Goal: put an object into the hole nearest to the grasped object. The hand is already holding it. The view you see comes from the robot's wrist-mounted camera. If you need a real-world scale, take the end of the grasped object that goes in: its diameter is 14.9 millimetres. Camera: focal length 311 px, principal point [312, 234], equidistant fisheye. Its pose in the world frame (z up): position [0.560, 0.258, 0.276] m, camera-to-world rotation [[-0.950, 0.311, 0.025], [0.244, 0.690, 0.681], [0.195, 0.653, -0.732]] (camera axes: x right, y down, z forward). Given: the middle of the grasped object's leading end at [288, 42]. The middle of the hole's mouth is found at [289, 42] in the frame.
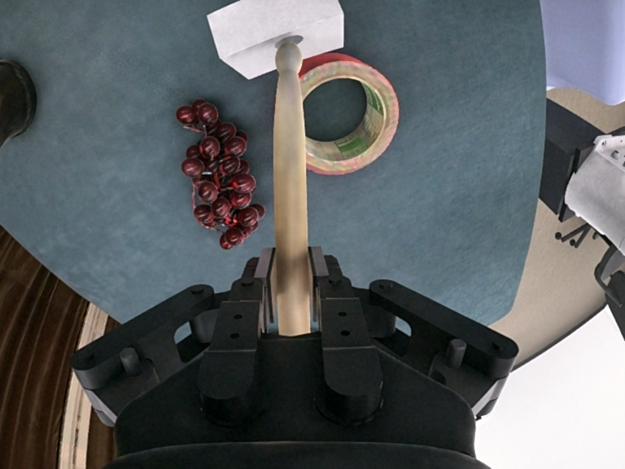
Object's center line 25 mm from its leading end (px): [288, 80]
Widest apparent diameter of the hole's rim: 30 px
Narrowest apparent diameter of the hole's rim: 11 px
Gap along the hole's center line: 5.4 mm
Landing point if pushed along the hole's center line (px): [285, 34]
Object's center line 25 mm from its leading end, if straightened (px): [302, 81]
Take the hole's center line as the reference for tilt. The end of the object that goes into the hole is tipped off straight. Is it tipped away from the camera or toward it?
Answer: away
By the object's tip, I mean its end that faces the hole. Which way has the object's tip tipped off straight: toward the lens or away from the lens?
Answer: Away from the lens, by 13°.
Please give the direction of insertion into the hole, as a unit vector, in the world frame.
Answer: [0.00, -0.86, -0.50]
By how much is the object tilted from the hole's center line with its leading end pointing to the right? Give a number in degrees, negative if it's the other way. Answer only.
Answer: +16
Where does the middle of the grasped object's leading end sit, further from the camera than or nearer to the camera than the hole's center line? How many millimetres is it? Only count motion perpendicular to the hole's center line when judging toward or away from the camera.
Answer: 12.6 mm nearer
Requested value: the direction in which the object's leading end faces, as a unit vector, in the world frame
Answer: [-0.29, -0.72, -0.63]
